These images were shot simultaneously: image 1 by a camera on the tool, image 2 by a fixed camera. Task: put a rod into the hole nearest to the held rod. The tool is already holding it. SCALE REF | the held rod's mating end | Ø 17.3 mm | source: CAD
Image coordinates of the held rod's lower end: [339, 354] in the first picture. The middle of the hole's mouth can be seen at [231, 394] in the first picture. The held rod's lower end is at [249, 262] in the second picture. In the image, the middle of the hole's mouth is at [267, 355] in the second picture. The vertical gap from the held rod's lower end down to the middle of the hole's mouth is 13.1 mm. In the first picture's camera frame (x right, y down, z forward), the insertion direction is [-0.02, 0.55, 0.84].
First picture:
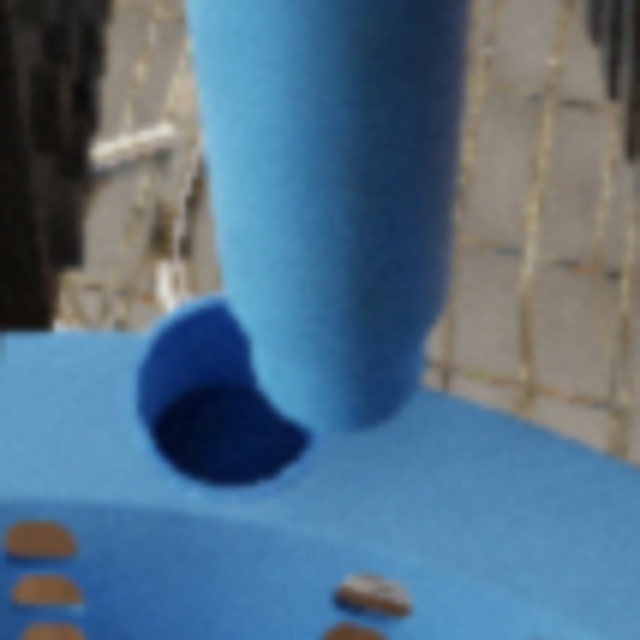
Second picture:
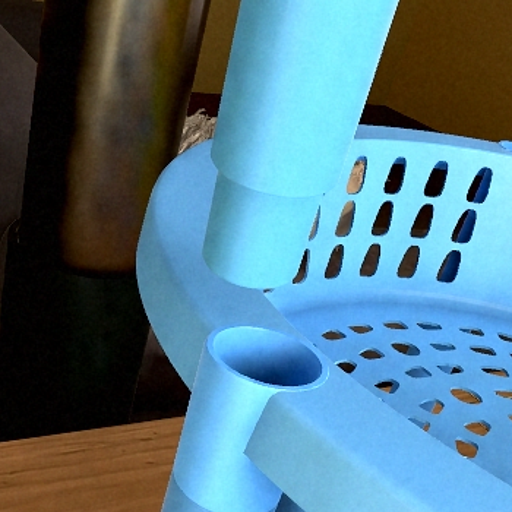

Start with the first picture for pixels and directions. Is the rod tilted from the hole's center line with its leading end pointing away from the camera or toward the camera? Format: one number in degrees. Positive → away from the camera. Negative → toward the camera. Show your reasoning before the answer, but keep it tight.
Leading end at [339, 354]
50 mm back along its center line: [330, 77]
If it were straight, that would be at [387, 146]
The difference has a component of 61.7 px away from the camera
At about 11.43 px/mm, that's 61.7 / 11.43 = 5.4 mm
Its top leans asin(5.4 / 50) = 6° that way, so its leading end points toward the camera
Final answer: -6
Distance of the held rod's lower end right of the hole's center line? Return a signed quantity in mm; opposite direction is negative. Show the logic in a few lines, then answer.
Leading end at [339, 354], hole at [231, 394]
Gap along the axis ≈ 13.1 mm
Pushed straight in, it lands at [330, 395]
Its miss has a component of 97.5 px right
Scale that way ≈ 9.52 px/mm
Offset = 97.5 / 9.52 = 10.2 mm
Final answer: +10.2
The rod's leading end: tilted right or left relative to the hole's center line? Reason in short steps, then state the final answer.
Leading end at [339, 354]
50 mm back along its center line: [330, 77]
If it were straight, that would be at [387, 146]
The difference has a component of 66.5 px left
At about 12.8 px/mm, that's 66.5 / 12.8 = 5.2 mm
Its top leans asin(5.2 / 50) = 6° that way, so its leading end points right
Final answer: Right
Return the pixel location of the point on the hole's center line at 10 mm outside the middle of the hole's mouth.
[234, 363]
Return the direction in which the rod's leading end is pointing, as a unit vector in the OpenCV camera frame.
[0.06, 0.64, 0.76]
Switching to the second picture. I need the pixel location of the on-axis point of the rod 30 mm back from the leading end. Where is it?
[293, 93]
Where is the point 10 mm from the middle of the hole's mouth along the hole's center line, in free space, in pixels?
[283, 305]
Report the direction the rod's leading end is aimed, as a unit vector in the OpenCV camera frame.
[-0.12, 0.72, 0.68]
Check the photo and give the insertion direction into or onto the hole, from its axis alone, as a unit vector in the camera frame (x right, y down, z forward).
[-0.17, 0.80, 0.57]
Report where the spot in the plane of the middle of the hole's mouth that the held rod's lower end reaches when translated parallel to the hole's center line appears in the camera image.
[230, 326]
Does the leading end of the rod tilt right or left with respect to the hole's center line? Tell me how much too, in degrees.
Right, 1°
